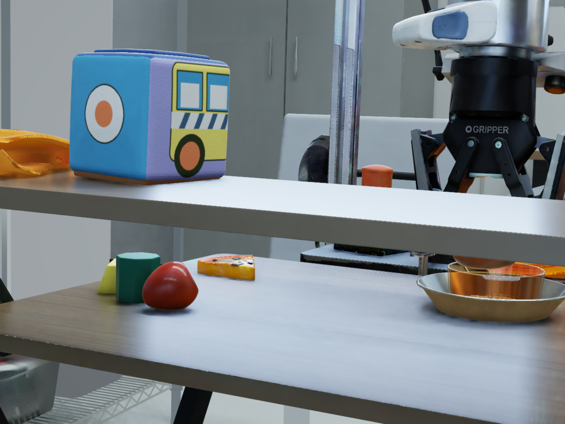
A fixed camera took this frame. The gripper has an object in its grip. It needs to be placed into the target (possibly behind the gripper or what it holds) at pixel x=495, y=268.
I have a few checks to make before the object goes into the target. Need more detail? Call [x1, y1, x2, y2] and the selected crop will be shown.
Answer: [325, 180, 565, 420]
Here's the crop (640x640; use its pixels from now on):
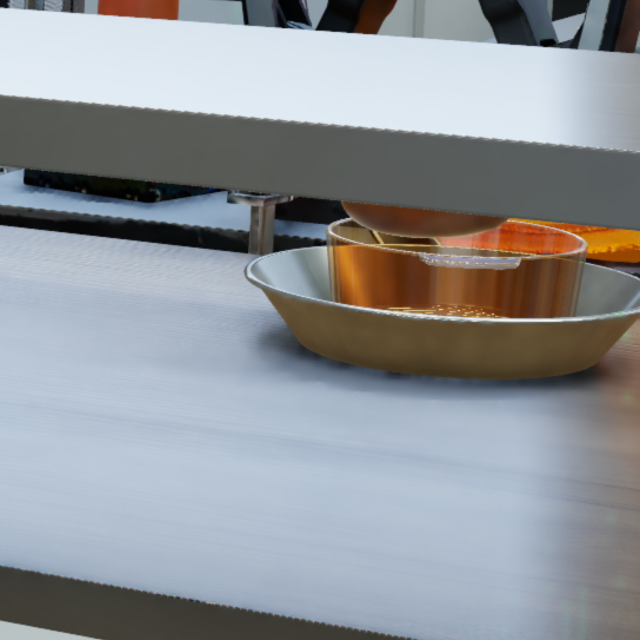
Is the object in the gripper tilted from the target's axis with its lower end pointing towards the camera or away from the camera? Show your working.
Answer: If it were straight, the object would be seen about 81° from end-on
It's seen about 74° from end-on
Its upper end leans 81 - 74 = 7° towards the camera, so its lower end points away from the camera
Answer: away
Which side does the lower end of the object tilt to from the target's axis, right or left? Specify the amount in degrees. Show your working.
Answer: Lower end at [426, 222]
10 mm back along its center line: [427, 193]
If it were straight, that would be at [428, 192]
The difference has a component of 0.8 px left
At about 3.09 px/mm, that's 0.8 / 3.09 = 0.3 mm
Its upper end leans asin(0.3 / 10) = 2° that way, so its lower end points right
Answer: right, 2°
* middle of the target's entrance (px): [455, 235]
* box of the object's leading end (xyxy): [353, 202, 498, 242]
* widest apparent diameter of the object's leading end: 145 px
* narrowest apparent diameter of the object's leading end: 40 px
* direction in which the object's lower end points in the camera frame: [0.02, 0.97, 0.23]
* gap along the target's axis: 5.0 mm
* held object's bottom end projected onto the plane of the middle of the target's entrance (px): [425, 237]
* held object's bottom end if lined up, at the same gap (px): [456, 220]
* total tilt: 7°
